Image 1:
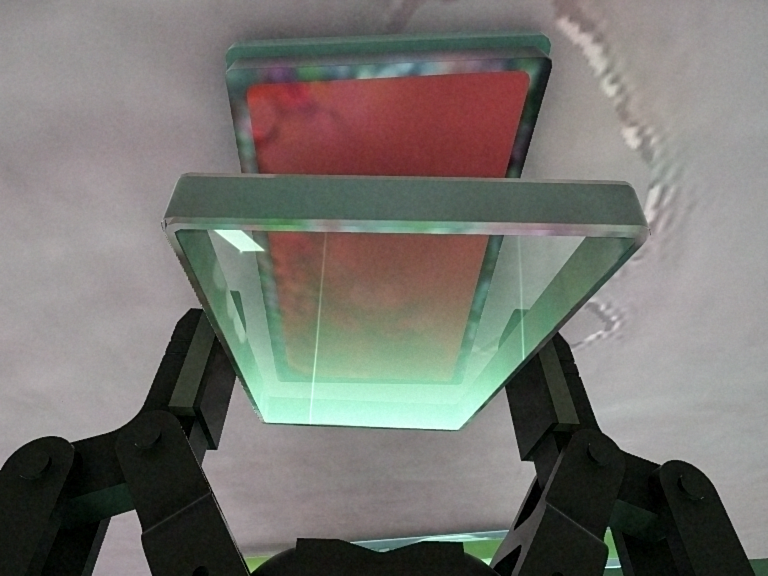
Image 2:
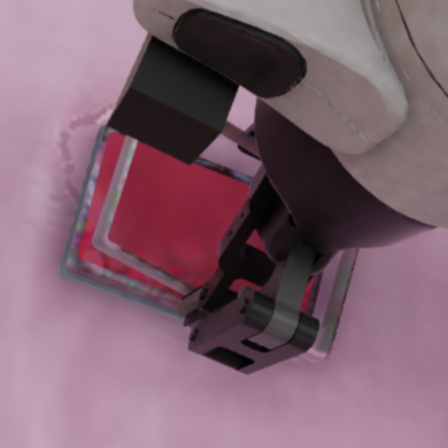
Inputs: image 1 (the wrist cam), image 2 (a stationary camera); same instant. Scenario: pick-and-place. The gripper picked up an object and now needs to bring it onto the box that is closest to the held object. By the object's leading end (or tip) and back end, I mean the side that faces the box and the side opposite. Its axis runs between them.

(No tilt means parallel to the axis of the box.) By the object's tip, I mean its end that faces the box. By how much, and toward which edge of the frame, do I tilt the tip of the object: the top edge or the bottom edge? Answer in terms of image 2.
5° toward the bottom edge
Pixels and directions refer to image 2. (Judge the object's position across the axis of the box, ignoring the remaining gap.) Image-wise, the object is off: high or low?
Low
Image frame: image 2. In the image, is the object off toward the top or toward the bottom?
Bottom
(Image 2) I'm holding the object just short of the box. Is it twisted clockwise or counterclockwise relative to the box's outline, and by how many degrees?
Clockwise, 3 degrees.
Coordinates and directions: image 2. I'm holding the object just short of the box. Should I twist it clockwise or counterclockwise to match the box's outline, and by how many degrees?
Counterclockwise, 3 degrees.
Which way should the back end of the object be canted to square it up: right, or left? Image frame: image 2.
It should be canted left.
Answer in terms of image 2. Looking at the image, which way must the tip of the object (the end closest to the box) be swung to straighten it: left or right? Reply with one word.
right
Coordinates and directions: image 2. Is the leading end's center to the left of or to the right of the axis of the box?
Right
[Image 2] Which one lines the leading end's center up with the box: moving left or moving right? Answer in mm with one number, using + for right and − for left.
-6.3
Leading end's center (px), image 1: x=375, y=334
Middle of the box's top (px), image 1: x=376, y=268
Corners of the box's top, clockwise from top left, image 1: x=210, y=43, x=557, y=60, x=462, y=386, x=277, y=383
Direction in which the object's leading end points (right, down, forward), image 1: [0.01, -0.85, 0.53]
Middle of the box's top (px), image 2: x=205, y=235
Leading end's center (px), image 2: x=232, y=226
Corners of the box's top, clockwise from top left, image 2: x=108, y=119, x=339, y=209, x=305, y=352, x=54, y=264
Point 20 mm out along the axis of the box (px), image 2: x=217, y=222
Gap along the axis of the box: 21.7 mm
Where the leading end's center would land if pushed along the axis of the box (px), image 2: x=218, y=239
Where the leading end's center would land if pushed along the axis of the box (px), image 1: x=375, y=284
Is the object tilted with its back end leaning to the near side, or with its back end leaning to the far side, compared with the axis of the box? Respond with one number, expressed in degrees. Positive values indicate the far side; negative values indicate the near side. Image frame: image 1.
16
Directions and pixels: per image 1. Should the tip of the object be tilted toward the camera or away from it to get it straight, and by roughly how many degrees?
Away from the camera, 16°
